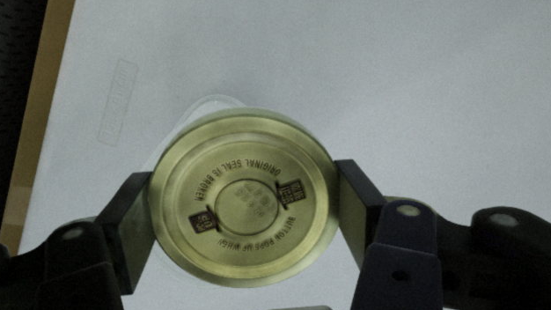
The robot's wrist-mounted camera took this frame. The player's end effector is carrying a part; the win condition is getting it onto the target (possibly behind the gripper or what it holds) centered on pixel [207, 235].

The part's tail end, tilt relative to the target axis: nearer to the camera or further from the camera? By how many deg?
further, 4°

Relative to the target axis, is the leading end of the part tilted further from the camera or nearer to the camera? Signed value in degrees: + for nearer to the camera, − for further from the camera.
+4

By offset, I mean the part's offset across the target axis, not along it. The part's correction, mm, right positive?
-14 mm

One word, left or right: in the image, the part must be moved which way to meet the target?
left

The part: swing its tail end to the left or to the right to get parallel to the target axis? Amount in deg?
0°

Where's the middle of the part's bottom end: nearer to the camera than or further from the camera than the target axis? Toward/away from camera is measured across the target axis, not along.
nearer

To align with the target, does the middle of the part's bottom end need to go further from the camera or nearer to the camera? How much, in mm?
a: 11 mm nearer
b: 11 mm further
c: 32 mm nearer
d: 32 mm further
d

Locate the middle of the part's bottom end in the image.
(246, 195)

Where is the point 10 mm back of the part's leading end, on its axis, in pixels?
(246, 209)

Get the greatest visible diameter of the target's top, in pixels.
126 px

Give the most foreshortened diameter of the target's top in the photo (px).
112 px

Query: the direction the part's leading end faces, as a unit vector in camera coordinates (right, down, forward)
[-0.05, -0.35, 0.94]

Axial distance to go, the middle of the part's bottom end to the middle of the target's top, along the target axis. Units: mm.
26 mm

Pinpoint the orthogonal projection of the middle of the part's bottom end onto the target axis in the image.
(202, 270)

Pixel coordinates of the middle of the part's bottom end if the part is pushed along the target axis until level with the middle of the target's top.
(244, 171)

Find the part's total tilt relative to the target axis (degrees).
4°
